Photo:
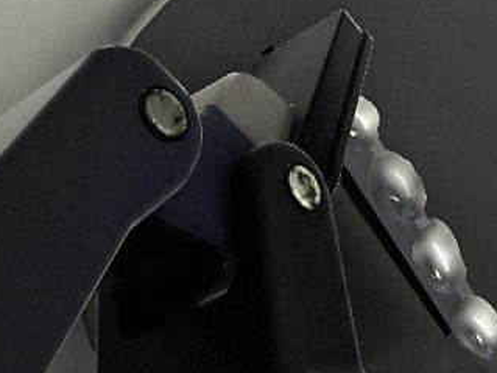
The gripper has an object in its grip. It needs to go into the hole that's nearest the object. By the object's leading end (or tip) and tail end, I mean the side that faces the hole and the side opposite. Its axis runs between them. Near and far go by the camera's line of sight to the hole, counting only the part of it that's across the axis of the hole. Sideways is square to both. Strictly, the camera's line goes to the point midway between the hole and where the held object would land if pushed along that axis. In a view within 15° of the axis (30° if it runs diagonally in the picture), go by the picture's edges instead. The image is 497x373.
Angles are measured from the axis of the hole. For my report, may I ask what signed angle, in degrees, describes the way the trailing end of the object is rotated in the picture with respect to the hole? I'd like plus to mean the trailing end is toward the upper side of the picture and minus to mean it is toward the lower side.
-3.9°
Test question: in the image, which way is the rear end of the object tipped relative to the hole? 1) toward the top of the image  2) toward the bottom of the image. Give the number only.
2
